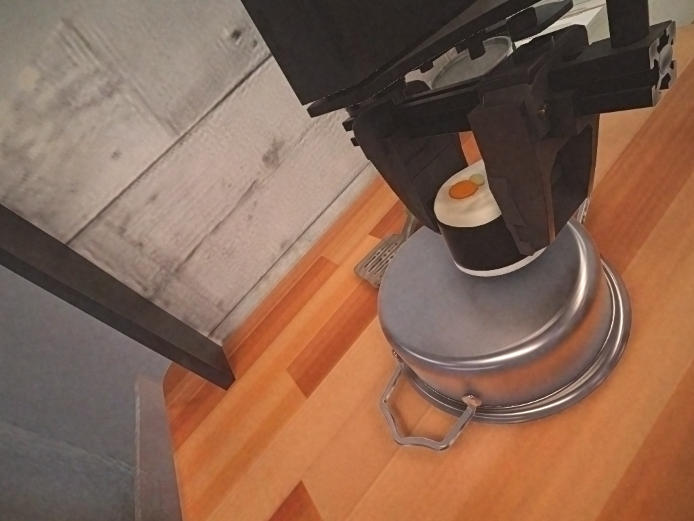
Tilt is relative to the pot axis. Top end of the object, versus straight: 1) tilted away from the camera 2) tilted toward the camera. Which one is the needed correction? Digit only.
2
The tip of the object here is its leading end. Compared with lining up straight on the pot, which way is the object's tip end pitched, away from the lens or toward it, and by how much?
Toward the lens, 9.1°
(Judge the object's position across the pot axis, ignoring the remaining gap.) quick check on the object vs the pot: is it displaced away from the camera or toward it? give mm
toward the camera, 2.8 mm
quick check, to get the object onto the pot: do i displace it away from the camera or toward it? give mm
away from the camera, 2.8 mm
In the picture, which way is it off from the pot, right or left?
right
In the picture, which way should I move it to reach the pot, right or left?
left
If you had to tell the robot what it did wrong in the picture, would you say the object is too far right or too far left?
I'd say it's too far right.
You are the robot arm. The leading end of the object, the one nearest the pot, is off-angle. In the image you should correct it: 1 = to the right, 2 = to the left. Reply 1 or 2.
1
